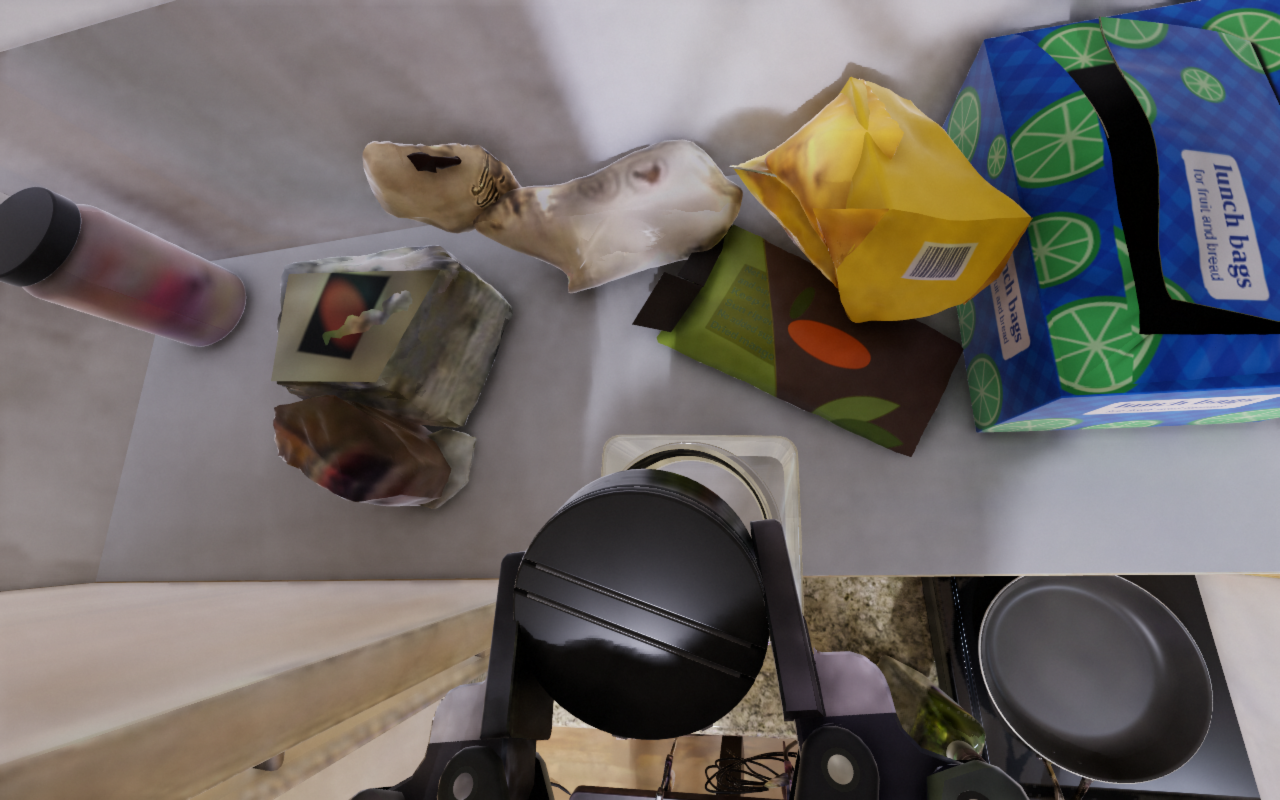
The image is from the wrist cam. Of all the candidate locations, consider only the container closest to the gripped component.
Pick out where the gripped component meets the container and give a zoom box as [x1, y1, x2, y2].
[440, 270, 970, 800]
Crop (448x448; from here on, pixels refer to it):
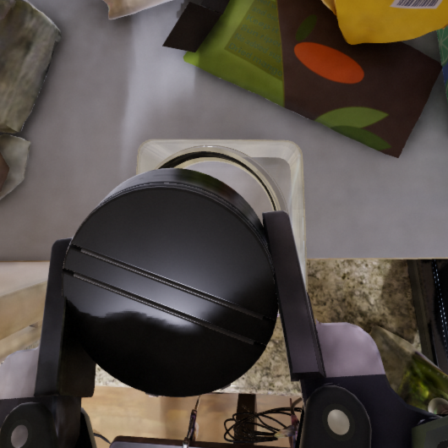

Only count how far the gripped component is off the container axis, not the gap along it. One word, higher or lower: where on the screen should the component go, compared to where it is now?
higher

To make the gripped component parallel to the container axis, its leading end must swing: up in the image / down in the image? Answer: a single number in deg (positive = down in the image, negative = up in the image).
19.2

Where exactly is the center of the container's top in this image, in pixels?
(203, 223)

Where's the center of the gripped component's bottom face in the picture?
(175, 259)

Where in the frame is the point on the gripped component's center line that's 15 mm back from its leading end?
(168, 285)

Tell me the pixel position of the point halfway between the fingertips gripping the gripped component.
(172, 226)

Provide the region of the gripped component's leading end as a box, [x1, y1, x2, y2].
[85, 167, 271, 347]

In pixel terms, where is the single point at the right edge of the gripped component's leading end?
(271, 259)

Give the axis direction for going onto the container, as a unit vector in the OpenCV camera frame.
[0.20, 0.24, 0.95]

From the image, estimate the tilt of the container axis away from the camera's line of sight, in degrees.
7.2

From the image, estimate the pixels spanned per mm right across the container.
3.0

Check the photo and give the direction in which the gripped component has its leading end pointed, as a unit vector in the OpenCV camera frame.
[0.14, -0.09, 0.99]

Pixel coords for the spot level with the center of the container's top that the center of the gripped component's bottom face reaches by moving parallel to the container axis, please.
(182, 255)
